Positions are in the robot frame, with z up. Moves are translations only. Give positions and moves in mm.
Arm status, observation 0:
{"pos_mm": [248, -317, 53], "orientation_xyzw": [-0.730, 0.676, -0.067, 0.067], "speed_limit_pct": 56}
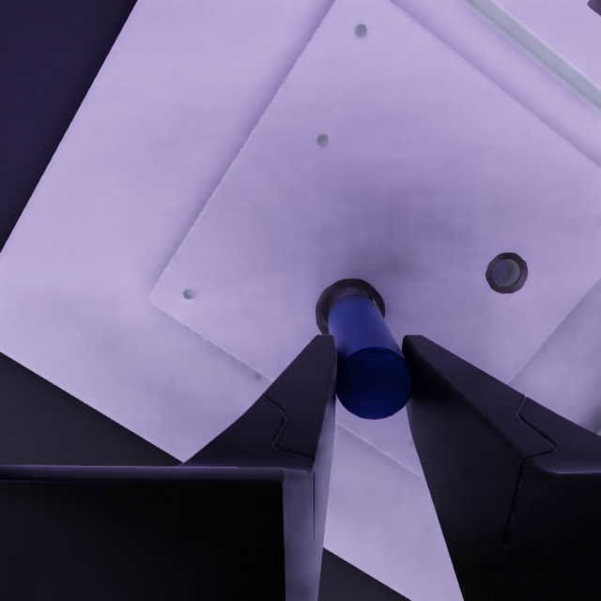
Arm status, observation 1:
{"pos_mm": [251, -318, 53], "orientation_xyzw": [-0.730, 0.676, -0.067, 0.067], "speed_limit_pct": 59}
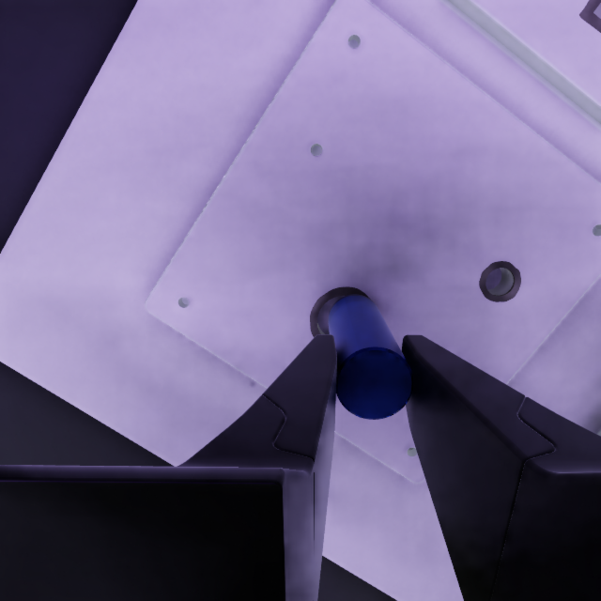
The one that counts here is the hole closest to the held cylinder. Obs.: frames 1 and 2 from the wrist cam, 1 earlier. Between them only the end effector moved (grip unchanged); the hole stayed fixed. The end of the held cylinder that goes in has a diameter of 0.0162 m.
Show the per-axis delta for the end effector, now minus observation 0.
[3, -1, 0]
